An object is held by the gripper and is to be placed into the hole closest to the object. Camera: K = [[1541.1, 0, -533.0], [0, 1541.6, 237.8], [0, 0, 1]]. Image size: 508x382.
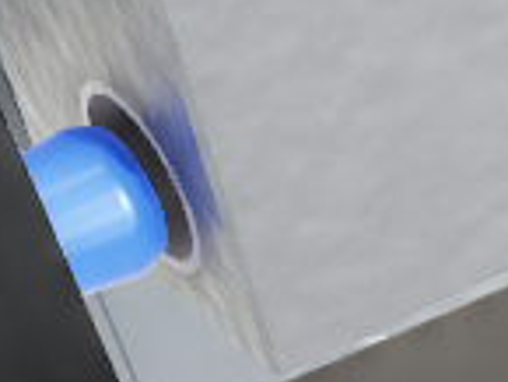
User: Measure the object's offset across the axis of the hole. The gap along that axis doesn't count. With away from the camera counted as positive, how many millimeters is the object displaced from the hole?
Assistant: -3.2 mm
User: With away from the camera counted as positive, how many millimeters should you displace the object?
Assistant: 3.2 mm
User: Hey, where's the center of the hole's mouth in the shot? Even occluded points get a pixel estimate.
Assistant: [138, 177]
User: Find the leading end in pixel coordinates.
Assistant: [133, 187]
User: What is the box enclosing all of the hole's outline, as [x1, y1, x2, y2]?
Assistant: [87, 93, 192, 261]
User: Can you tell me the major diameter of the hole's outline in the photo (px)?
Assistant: 191 px
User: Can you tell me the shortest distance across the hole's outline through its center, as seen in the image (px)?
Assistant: 55 px
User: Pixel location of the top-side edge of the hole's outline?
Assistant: [92, 94]
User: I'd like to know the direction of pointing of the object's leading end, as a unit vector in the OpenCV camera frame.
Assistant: [0.89, -0.44, -0.13]
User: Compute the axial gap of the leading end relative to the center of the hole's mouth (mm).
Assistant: 1.5 mm
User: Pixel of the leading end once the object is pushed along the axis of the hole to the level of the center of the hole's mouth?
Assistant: [152, 177]
